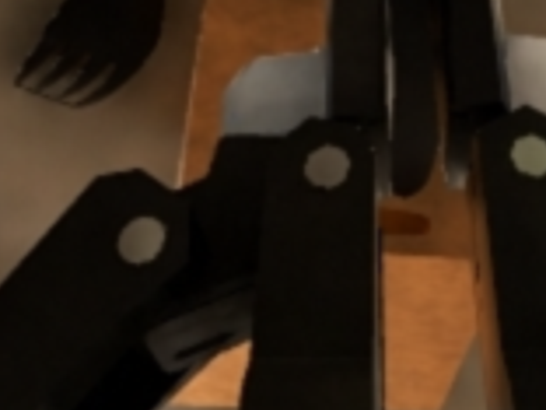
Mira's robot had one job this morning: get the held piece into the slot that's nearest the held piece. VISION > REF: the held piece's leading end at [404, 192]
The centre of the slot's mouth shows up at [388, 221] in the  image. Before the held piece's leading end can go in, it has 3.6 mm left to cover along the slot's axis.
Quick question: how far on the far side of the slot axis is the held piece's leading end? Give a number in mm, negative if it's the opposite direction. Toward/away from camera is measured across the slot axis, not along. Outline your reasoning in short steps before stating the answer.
Leading end at [404, 192], slot at [388, 221]
Gap along the axis ≈ 3.6 mm
Pushed straight in, it lands at [400, 204]
Its miss has a component of 19.8 px further from the camera
Scale that way ≈ 4.86 px/mm
Offset = 19.8 / 4.86 = 4.1 mm
So: 4.1

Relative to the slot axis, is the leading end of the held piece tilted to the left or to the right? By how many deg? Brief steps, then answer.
Leading end at [404, 192]
30 mm back along its center line: [404, 75]
If it were straight, that would be at [445, 79]
The difference has a component of 39.6 px to the left
At about 6.26 px/mm, that's 39.6 / 6.26 = 6.3 mm
Its rear end leans asin(6.3 / 30) = 12° that way, so its leading end points to the right
So: 12° right

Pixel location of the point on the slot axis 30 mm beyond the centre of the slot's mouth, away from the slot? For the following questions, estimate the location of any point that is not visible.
[427, 110]
